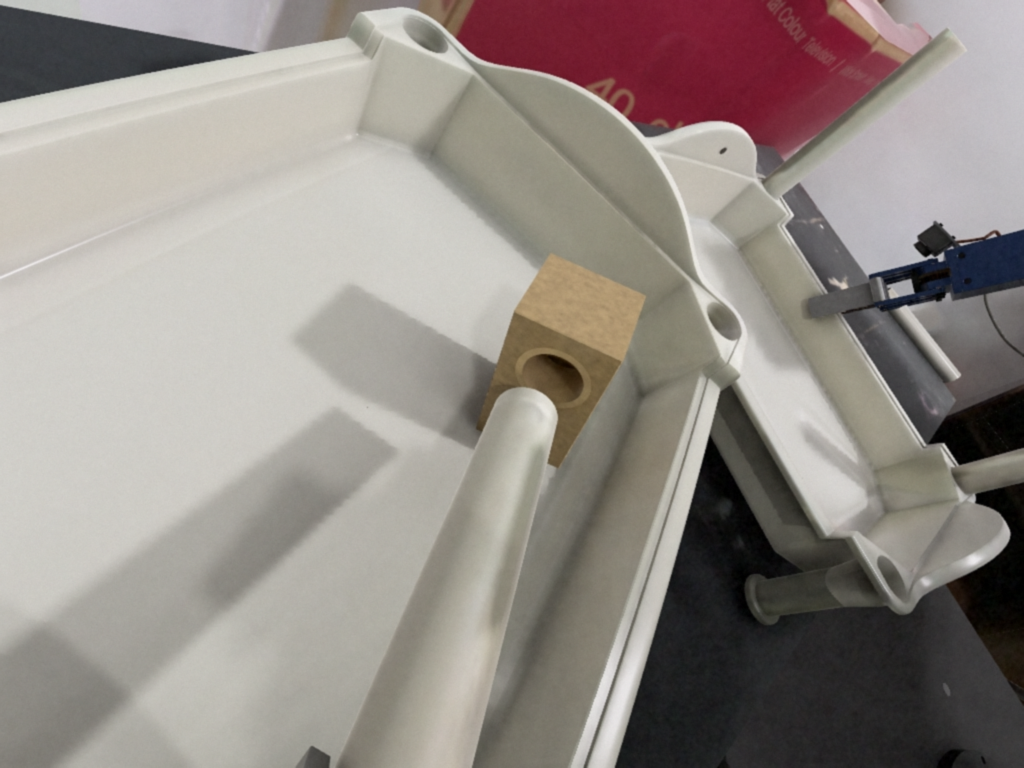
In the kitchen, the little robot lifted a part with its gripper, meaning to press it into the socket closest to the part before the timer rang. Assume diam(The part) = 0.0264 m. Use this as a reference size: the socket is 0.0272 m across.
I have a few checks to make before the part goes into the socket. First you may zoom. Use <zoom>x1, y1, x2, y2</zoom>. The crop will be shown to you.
<zoom>300, 300, 630, 630</zoom>
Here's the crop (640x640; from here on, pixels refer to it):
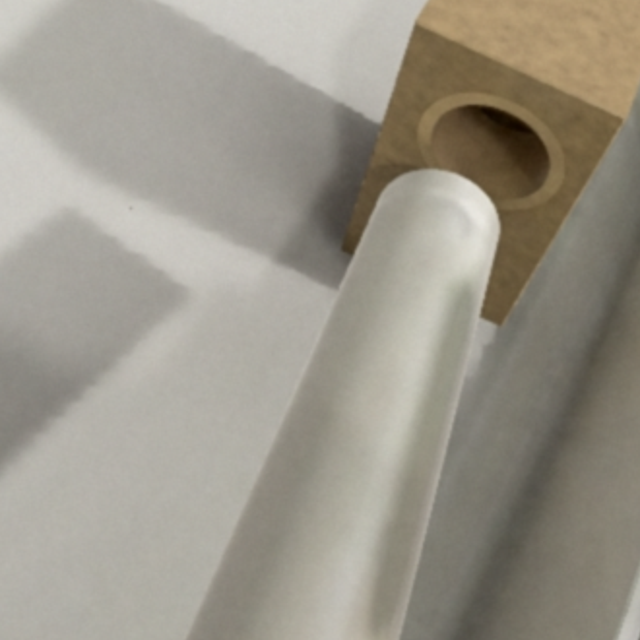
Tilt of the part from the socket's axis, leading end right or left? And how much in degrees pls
5° left
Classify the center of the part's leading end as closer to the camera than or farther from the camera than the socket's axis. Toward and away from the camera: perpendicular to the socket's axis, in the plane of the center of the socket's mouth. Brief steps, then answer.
Leading end at (437, 221), socket at (489, 153)
Gap along the axis ≈ 18.9 mm
Pushed straight in, it lands at (466, 162)
Its miss has a component of 18.0 px farther from the camera
Scale that way ≈ 3.13 px/mm
Offset = 18.0 / 3.13 = 5.8 mm
Answer: farther
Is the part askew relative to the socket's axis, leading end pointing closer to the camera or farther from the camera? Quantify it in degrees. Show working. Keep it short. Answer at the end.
If it were straight, the part would be seen about 51° from end-on
It's seen about 36° from end-on
Its tail end leans 51 - 36 = 15° closer to the camera, so its leading end points farther from the camera
Answer: 15° farther
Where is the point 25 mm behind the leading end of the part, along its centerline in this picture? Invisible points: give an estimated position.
(412, 296)
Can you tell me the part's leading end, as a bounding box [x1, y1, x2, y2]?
[376, 168, 499, 272]
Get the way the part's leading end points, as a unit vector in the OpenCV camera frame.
[0.21, -0.51, 0.83]
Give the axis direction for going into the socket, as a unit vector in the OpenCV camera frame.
[0.36, -0.66, 0.66]
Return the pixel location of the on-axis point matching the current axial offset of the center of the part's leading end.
(461, 213)
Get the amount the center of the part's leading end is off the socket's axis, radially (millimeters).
6.8
